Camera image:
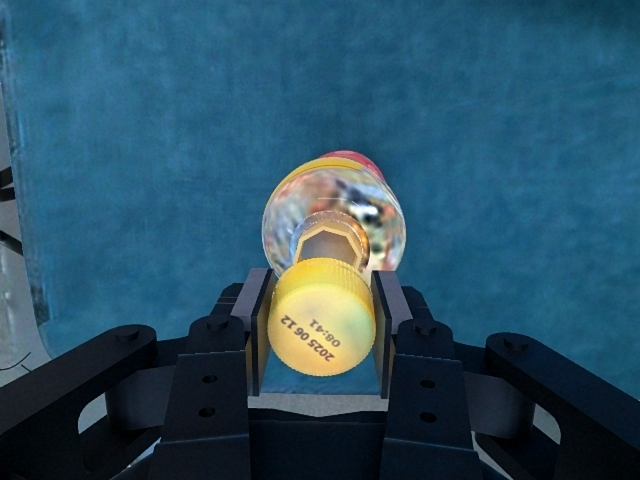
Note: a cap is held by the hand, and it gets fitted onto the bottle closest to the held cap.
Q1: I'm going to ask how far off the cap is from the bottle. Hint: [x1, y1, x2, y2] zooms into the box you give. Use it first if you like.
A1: [210, 170, 440, 400]
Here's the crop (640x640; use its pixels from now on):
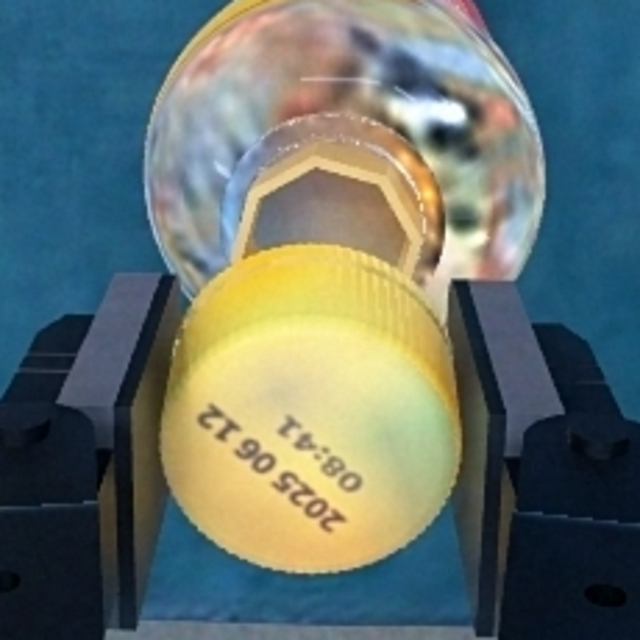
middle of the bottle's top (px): (326, 250)
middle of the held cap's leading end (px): (312, 370)
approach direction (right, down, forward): [0.07, -0.20, 0.98]
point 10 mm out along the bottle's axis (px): (321, 269)
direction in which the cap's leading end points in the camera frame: [0.02, -0.40, 0.92]
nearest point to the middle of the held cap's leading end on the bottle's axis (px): (307, 326)
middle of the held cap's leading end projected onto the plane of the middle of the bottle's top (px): (330, 286)
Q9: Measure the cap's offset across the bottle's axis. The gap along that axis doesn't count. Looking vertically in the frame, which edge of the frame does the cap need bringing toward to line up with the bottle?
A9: The top edge
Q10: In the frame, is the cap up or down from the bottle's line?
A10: It's down from the line in the frame.
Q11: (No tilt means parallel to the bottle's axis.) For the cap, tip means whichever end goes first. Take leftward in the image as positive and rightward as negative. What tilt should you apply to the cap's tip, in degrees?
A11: -3°
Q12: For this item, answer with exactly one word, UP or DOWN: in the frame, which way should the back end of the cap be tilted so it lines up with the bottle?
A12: UP
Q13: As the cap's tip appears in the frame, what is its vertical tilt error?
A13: Tip tilted up
